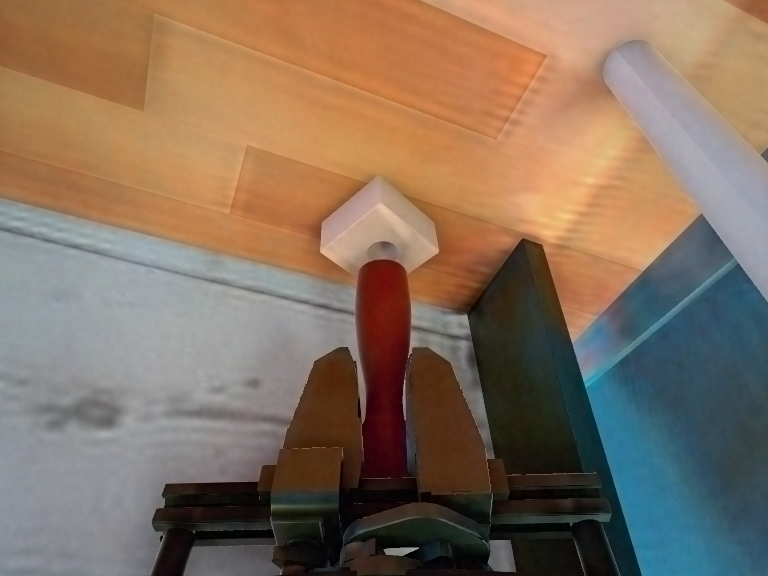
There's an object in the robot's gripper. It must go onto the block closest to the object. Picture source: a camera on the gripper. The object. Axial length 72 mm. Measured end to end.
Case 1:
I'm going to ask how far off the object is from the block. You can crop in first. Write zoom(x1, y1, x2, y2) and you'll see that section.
zoom(210, 120, 560, 470)
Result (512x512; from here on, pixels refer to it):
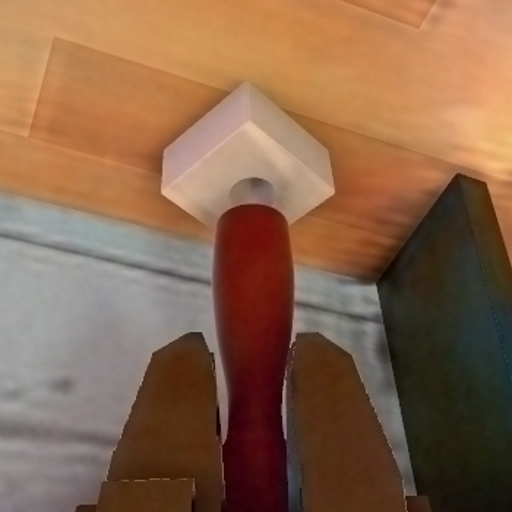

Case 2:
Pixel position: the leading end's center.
(252, 226)

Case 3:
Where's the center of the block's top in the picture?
(248, 193)

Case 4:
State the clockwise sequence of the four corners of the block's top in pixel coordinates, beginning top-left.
(158, 193), (249, 120), (337, 193), (248, 256)

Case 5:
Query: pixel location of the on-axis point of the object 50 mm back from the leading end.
(255, 424)

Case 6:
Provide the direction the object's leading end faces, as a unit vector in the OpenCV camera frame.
[-0.01, -0.79, 0.62]

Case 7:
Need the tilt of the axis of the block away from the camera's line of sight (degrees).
41 degrees

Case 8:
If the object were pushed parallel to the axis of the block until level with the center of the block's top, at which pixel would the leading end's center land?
(251, 207)

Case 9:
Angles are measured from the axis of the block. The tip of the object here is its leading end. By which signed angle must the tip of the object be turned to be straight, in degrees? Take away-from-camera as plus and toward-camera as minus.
+7°

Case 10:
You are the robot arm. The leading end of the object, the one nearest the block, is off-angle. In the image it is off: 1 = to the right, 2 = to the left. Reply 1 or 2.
1

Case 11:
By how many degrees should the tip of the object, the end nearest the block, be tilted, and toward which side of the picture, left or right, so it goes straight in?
2° to the left

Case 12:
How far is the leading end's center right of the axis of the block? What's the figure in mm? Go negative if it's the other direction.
0.4

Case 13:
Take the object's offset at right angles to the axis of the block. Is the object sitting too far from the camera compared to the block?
Yes
